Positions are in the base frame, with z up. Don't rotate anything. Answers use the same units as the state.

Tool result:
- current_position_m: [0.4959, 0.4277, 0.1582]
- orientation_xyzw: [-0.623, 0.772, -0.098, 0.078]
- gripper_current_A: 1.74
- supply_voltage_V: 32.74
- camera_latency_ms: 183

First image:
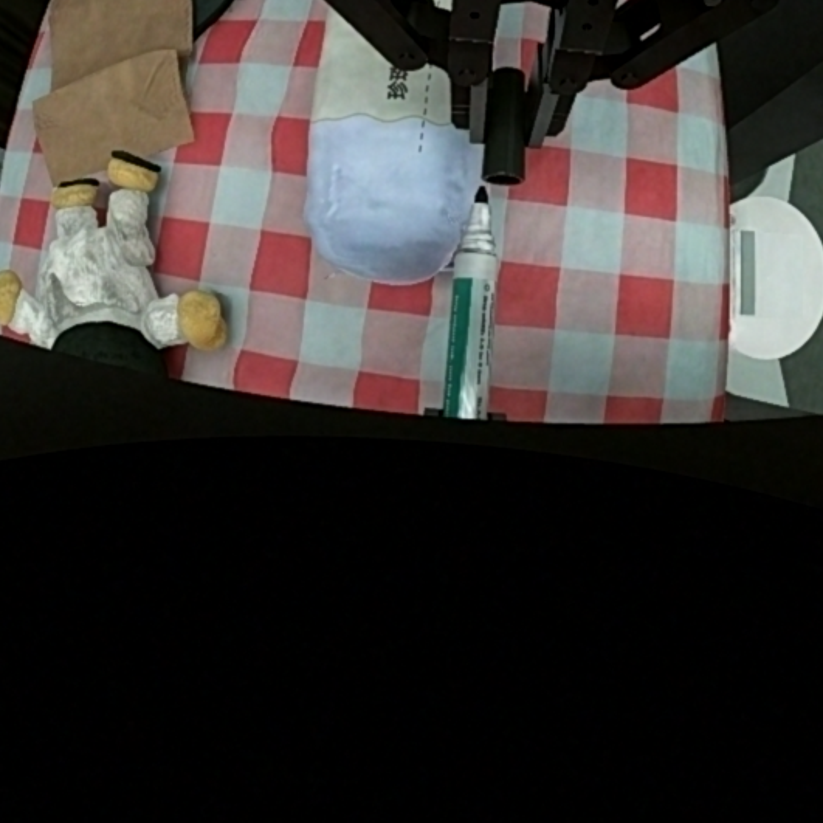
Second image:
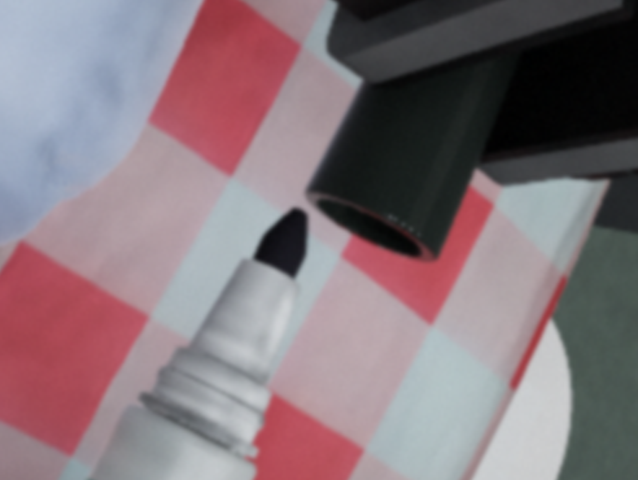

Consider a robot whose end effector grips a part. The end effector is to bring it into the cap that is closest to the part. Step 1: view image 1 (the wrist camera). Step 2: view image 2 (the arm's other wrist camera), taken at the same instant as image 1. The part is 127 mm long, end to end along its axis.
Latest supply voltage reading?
32.74 V
